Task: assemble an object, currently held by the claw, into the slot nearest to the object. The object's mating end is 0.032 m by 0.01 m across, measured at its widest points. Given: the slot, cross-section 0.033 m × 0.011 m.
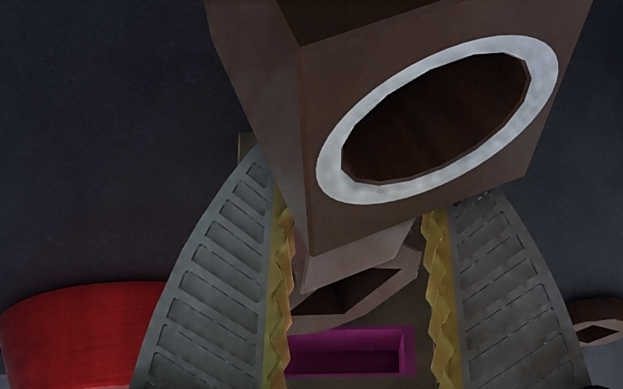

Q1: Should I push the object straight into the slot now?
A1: No. Turn the object 22 degrees clockwise, as seen from its back end. Then push it straight in.
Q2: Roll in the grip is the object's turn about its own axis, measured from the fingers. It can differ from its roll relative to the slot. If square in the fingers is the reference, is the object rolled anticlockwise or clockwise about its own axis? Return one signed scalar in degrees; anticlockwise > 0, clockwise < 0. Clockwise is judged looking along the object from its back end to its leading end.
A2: +22
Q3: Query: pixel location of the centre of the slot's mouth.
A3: [335, 351]
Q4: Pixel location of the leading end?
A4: [334, 303]
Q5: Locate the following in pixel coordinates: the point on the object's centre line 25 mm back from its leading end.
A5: [333, 254]
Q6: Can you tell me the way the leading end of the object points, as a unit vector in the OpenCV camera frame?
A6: [-0.06, 0.39, 0.92]
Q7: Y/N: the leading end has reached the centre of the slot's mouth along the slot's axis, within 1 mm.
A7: no
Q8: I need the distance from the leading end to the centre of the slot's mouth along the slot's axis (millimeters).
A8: 31.9 mm
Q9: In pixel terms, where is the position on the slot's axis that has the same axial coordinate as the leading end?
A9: [336, 304]
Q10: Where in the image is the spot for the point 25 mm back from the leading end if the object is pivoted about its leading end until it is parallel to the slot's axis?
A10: [334, 254]
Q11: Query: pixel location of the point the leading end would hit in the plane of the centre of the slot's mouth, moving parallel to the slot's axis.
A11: [333, 350]
